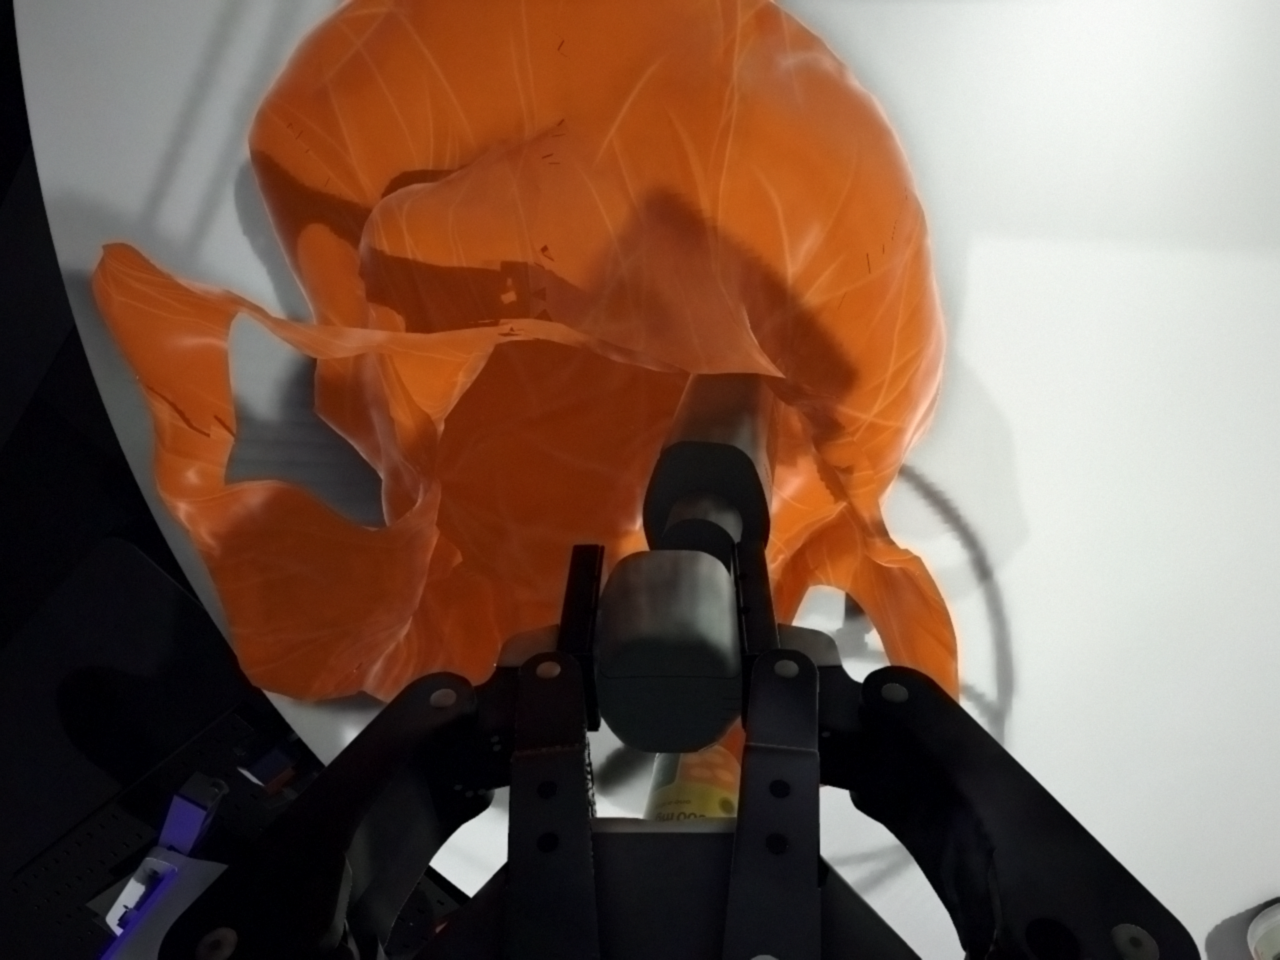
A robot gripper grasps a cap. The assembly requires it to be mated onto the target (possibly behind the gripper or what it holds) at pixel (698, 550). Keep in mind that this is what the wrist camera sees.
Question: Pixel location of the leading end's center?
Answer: [669, 616]

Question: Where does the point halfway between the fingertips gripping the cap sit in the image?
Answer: [670, 577]

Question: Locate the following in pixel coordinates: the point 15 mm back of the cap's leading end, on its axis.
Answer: [670, 676]

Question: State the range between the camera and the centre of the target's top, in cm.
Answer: 19.3 cm

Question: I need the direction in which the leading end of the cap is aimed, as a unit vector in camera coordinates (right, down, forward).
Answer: [0.02, -0.71, 0.70]

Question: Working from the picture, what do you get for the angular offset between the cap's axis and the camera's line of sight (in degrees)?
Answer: 54.6°

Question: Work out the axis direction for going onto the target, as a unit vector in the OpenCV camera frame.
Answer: [0.20, -0.51, 0.84]

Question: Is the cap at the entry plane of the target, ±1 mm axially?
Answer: No

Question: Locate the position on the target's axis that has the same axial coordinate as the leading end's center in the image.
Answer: [686, 599]

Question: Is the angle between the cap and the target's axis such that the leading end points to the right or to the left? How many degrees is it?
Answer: Left, 12.4°

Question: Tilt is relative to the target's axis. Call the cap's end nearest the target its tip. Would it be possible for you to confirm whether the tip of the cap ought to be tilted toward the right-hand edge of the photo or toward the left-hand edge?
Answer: It ought to be tilted toward the right-hand edge.

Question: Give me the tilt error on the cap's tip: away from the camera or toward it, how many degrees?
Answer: Toward the camera, 12.5°

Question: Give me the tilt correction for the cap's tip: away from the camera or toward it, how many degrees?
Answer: Away from the camera, 12.5°

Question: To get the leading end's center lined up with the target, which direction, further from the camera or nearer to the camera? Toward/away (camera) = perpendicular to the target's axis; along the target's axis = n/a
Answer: Nearer

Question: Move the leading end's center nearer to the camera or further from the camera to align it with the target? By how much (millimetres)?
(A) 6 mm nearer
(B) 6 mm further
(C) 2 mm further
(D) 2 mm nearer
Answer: A

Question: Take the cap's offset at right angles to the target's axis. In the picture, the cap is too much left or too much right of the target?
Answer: Too much left

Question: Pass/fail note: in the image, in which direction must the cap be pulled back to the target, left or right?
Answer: Right

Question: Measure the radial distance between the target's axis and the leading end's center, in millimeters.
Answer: 6 mm
